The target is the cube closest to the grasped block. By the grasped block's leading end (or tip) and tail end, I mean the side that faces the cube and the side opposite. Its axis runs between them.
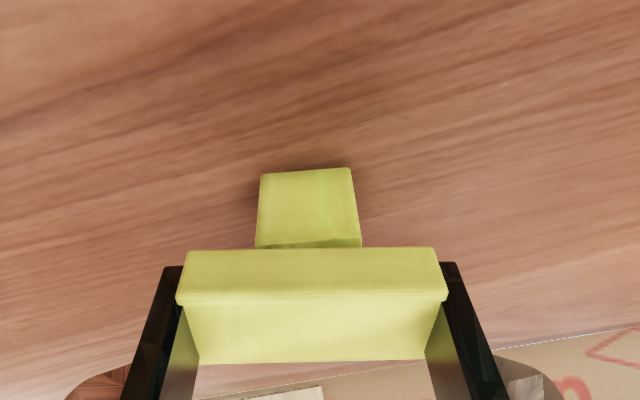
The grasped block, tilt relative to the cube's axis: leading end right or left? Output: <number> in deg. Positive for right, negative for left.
0.3
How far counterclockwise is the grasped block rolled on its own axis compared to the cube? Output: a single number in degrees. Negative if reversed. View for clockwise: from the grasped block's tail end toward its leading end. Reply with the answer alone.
-5.3
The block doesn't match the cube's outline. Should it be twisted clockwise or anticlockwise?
anticlockwise
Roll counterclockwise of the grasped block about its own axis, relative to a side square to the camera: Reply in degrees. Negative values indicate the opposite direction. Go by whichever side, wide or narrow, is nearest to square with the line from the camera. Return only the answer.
-1.0
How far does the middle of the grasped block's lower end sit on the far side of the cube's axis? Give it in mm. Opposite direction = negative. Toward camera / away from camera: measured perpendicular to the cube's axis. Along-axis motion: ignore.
-5.0
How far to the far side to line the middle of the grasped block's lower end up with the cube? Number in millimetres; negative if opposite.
5.0
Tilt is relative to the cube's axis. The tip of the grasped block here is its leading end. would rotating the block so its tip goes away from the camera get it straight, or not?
no
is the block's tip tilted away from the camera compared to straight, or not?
yes
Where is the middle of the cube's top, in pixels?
[311, 274]
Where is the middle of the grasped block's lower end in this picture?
[311, 283]
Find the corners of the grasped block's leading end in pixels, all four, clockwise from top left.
[186, 247], [433, 244], [414, 313], [206, 317]
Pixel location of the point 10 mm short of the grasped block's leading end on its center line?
[312, 315]
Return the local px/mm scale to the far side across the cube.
2.1
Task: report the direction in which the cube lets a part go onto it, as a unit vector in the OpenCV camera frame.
[-0.04, -0.69, 0.73]
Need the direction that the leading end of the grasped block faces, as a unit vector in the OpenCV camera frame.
[-0.03, -0.64, 0.77]
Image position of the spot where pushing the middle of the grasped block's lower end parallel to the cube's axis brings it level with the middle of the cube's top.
[310, 263]
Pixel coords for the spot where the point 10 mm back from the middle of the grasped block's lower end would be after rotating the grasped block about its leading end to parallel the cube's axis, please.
[312, 317]
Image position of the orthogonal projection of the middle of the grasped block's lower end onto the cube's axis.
[312, 294]
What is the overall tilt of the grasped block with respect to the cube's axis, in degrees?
3.9°
